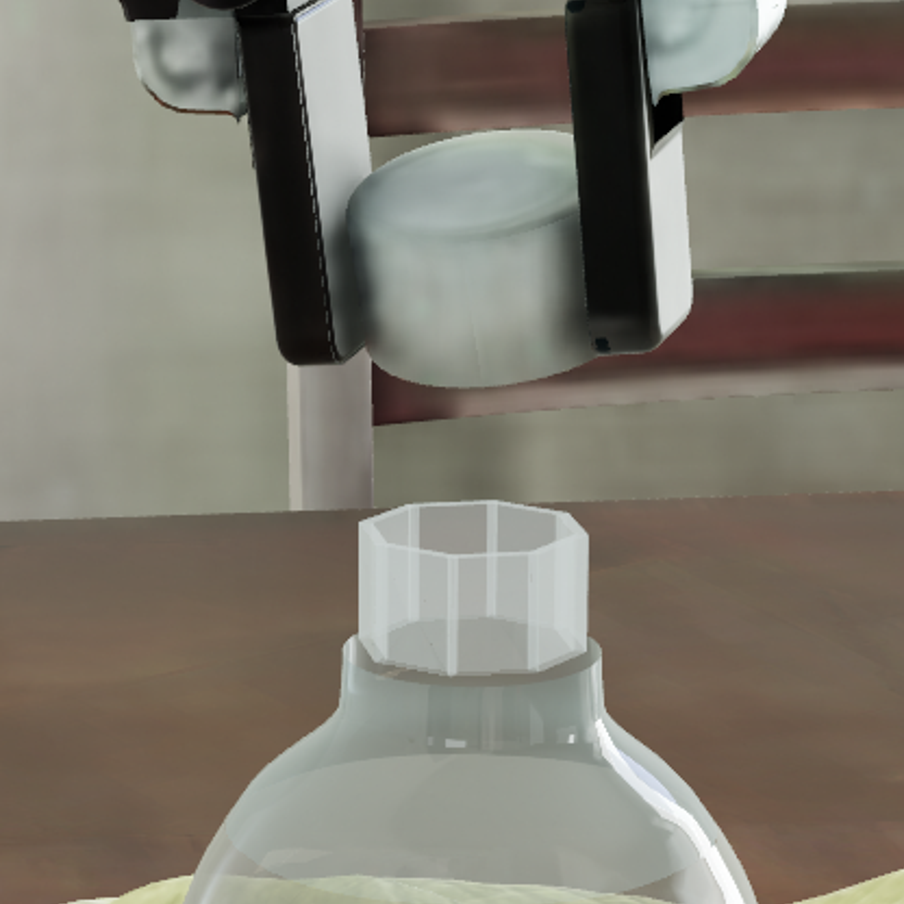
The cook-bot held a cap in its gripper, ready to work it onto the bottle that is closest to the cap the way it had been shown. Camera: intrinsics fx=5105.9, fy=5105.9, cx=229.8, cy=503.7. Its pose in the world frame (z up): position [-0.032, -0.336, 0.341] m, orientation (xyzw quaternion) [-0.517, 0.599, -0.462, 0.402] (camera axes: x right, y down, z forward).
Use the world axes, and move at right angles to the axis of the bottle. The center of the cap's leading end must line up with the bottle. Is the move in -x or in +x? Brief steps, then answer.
Move right ≈ -3.2 mm, along [-0.19, -0.98, 0.00]
Move away from the camera ≈ -4.0 mm, along [0.98, -0.19, 0.00]
x: -3.2 × -0.19 + -4.0 × 0.98 = -3.3 mm
=> -x
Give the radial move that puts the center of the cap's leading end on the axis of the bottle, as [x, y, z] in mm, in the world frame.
[-3.3, 3.9, 0.0]
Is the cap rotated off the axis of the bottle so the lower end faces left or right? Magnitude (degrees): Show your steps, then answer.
Lower end at x=505, y=325
10 mm back along its center line: x=491, y=240
If it were straight, that would be at x=506, y=233
The difference has a component of 14.7 px left
At about 9.5 px/mm, that's 14.7 / 9.5 = 1.5 mm
Its tail end leans asin(1.5 / 10) = 9° that way, so its lower end points right
=> 9 degrees right
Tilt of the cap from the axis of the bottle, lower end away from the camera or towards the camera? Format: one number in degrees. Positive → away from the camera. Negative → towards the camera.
12
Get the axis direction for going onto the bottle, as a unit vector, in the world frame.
[0.00, 0.00, -1.00]
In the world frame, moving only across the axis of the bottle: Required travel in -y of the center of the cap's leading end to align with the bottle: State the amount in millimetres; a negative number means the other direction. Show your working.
Move right ≈ -3.2 mm, along [-0.19, -0.98, 0.00]
Move away from the camera ≈ -4.0 mm, along [0.98, -0.19, 0.00]
y: -3.2 × -0.98 + -4.0 × -0.19 = 3.9 mm
=> -3.9
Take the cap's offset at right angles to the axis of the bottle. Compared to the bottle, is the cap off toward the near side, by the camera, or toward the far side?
Toward the far side, 4.0 mm.
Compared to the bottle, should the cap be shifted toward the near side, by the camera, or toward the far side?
Toward the near side, 4.0 mm.
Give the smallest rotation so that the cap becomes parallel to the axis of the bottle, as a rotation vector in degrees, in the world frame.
[11, 10, 0]
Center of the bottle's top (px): x=473, y=528
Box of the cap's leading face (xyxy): [366, 265, 644, 388]
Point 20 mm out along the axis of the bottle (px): x=474, y=345
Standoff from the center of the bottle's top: 21.2 mm
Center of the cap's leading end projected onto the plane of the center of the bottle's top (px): x=503, y=519
